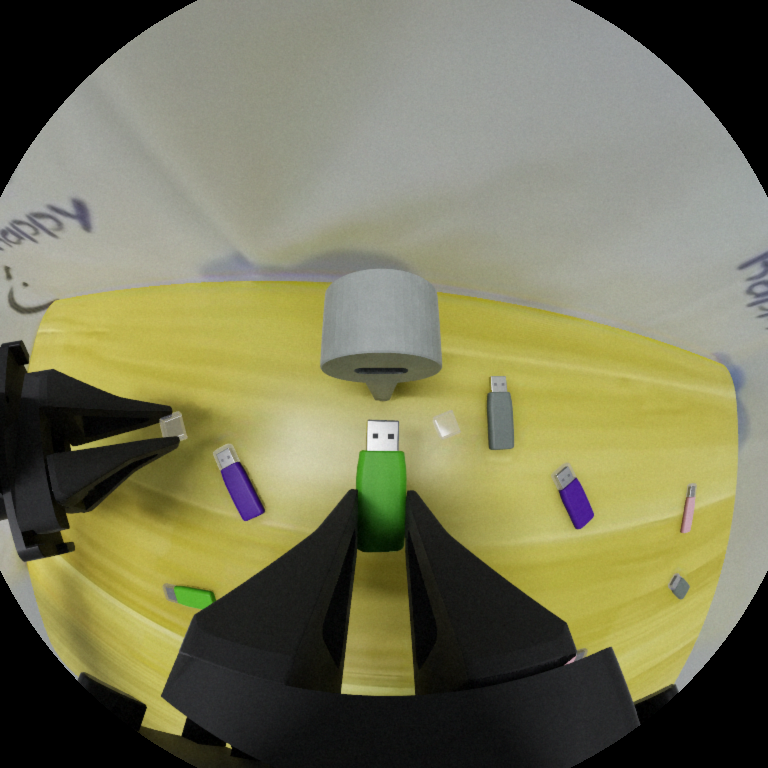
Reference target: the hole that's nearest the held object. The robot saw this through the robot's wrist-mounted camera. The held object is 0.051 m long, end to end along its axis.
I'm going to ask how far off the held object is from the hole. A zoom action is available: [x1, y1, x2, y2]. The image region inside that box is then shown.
[270, 310, 530, 570]
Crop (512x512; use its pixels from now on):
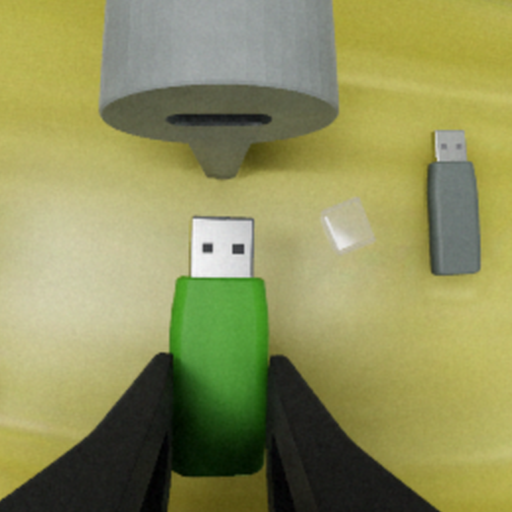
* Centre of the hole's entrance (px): (219, 120)
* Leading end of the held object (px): (221, 217)
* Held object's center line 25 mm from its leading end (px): (219, 347)
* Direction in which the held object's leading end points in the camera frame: [0.02, -0.98, 0.21]
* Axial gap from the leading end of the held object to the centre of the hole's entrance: 19.3 mm
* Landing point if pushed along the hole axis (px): (221, 119)
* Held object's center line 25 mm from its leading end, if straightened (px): (222, 347)
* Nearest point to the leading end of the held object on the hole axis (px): (219, 217)
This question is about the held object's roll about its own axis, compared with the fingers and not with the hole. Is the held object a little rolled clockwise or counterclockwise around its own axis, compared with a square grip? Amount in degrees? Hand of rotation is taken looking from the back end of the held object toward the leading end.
8° clockwise
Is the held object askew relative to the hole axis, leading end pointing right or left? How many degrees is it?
1° right
